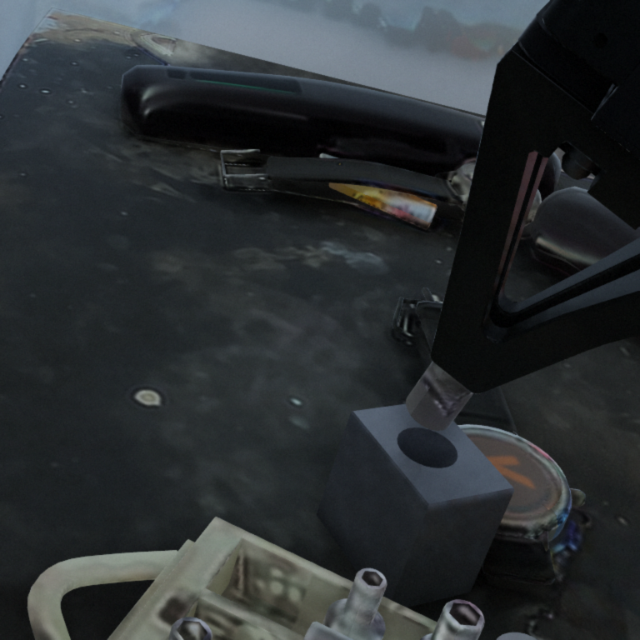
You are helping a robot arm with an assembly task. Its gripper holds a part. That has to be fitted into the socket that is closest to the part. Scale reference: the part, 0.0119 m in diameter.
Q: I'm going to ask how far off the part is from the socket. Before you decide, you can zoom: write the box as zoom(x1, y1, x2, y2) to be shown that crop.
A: zoom(350, 340, 520, 510)
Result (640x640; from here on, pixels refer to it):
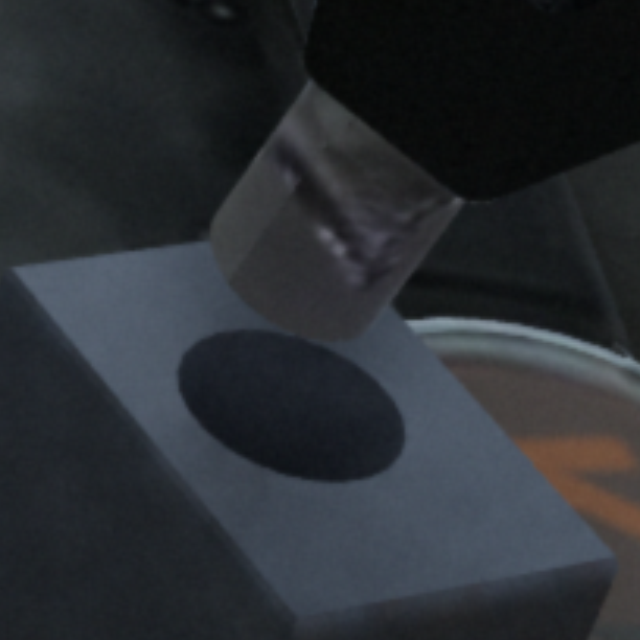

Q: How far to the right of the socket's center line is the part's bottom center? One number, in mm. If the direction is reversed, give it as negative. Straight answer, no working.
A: -2.9

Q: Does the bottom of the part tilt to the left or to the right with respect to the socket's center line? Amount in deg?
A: left, 13°

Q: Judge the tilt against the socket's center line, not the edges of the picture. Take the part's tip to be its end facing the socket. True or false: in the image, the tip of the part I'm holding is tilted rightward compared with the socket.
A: False

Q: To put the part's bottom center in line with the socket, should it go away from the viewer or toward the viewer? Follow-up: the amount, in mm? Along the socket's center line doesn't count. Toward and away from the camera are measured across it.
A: toward, 5.4 mm

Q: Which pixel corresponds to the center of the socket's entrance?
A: (291, 404)

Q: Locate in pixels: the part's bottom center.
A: (289, 276)

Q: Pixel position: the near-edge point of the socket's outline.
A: (267, 469)

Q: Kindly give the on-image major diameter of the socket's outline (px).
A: 240 px

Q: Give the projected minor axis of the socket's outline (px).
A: 134 px

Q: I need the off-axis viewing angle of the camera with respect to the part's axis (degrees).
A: 57°

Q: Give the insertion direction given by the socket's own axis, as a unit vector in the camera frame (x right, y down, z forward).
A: [-0.25, 0.82, 0.51]

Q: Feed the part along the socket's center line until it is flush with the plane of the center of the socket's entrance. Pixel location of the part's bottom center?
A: (264, 342)

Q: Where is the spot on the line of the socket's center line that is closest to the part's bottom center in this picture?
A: (317, 337)
